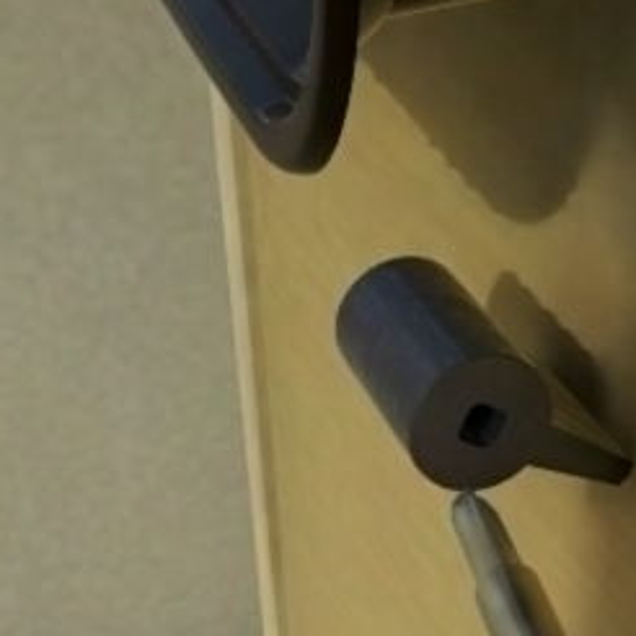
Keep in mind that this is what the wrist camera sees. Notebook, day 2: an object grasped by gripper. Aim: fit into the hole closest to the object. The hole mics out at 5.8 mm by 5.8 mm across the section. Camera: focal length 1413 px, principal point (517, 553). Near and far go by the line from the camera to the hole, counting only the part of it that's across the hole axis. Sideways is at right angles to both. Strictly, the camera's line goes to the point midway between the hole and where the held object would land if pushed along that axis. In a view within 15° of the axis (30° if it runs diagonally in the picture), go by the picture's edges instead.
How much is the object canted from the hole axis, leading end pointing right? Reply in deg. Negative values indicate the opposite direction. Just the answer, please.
6.0
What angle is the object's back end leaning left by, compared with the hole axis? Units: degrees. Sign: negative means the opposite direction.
6.0
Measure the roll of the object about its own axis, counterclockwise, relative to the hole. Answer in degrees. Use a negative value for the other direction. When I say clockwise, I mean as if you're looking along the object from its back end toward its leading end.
-14.4
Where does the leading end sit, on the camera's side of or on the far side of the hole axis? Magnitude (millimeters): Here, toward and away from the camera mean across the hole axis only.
Far side, 2 mm
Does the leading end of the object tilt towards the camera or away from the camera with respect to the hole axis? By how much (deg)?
Away, 6.2°
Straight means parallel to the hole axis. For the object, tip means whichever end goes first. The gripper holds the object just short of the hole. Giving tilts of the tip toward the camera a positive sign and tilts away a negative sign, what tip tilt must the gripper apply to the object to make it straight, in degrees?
+6.2°
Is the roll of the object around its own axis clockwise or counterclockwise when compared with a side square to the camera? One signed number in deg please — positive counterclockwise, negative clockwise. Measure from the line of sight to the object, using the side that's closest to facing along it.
25.5
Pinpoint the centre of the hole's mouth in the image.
(482, 426)
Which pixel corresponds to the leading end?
(463, 493)
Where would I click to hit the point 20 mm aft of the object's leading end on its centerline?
(503, 581)
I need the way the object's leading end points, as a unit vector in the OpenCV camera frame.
[-0.26, -0.54, 0.80]
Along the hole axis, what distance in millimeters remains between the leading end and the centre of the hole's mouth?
7 mm
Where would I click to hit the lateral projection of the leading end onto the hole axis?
(502, 451)
